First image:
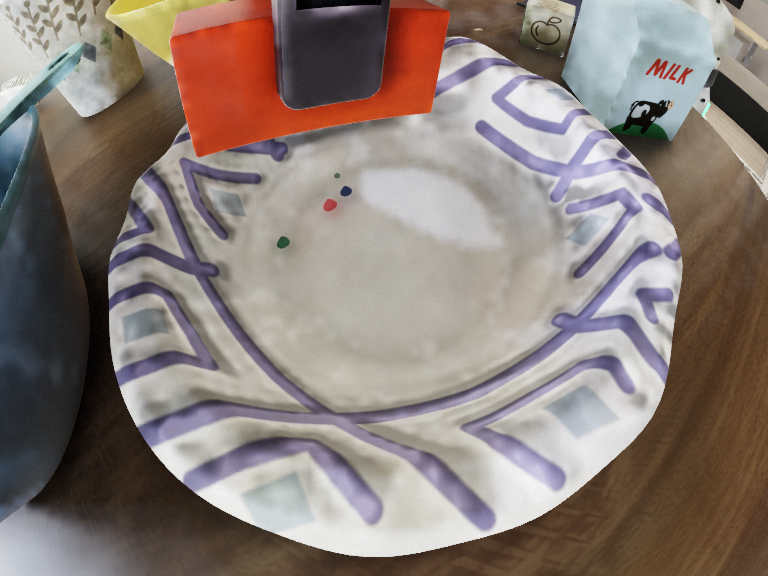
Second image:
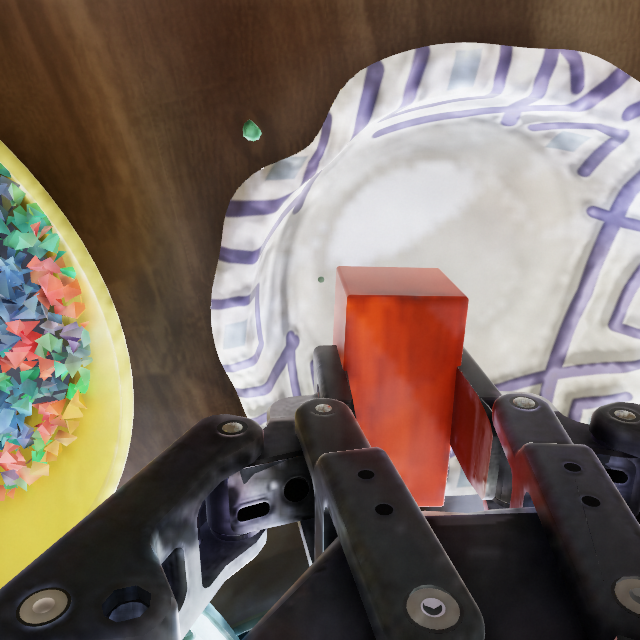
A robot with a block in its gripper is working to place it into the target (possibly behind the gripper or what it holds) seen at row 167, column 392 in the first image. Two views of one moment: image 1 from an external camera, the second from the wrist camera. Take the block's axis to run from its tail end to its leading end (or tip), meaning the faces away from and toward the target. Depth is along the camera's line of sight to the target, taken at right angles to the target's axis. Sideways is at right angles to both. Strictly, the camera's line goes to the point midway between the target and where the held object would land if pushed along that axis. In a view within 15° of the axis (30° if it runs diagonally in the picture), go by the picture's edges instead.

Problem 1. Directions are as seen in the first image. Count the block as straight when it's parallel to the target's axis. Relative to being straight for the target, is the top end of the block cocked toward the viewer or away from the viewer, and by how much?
Away from the viewer, 7°

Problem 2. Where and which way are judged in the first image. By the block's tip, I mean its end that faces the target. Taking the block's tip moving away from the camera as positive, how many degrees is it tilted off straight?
-7°

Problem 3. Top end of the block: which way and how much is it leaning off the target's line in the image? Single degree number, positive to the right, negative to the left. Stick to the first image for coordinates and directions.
9°

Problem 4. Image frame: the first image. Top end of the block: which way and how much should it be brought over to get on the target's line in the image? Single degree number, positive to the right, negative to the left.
-9°

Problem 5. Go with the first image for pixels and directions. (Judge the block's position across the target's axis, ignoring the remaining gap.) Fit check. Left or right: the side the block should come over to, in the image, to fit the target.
Right

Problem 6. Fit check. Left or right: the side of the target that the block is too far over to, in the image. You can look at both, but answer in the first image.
Left

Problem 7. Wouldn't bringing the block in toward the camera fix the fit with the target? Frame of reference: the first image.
Yes

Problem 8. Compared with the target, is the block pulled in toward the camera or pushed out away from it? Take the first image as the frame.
Pushed out

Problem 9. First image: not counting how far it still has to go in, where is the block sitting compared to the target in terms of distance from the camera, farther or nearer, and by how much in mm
farther, 21 mm
